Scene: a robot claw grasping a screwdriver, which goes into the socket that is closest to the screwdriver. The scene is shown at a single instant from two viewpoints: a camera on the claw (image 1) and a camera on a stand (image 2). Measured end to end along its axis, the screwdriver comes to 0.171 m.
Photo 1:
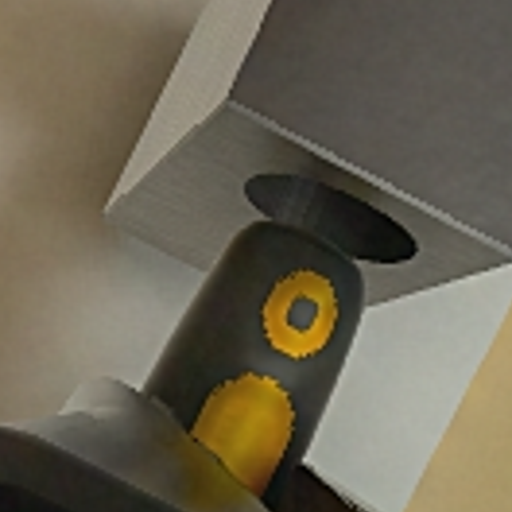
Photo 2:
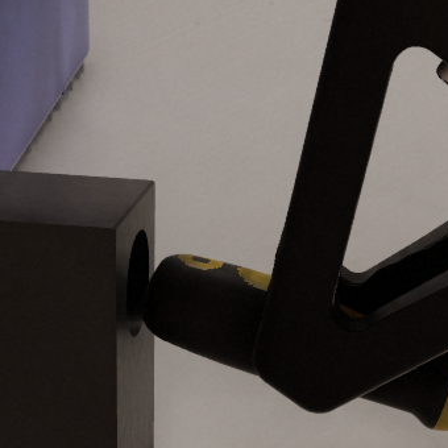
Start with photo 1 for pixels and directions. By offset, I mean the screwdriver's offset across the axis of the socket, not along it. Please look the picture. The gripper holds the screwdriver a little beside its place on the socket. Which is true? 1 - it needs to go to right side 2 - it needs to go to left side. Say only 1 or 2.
1
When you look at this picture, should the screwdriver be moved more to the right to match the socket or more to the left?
right
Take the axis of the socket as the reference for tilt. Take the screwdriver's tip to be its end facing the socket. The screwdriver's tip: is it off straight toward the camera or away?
Toward, by 13.9°.
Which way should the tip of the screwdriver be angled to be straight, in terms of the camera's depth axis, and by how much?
Away from the camera, 13.9°
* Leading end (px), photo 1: (315, 235)
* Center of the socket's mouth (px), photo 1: (328, 220)
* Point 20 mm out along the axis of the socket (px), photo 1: (252, 408)
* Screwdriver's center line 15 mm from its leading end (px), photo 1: (247, 372)
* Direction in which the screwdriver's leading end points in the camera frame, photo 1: [0.46, -0.87, 0.20]
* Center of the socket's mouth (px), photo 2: (138, 283)
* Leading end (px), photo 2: (148, 287)
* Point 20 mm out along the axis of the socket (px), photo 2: (250, 291)
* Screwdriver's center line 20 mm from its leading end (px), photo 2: (256, 322)
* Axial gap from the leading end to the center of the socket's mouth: 1.9 mm
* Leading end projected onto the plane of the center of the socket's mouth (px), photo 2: (137, 287)
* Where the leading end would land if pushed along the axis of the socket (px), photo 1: (322, 218)
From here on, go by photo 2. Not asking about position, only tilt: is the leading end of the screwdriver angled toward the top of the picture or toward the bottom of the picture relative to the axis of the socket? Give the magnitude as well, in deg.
13.8 deg up
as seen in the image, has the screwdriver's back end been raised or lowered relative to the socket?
it's been lowered.
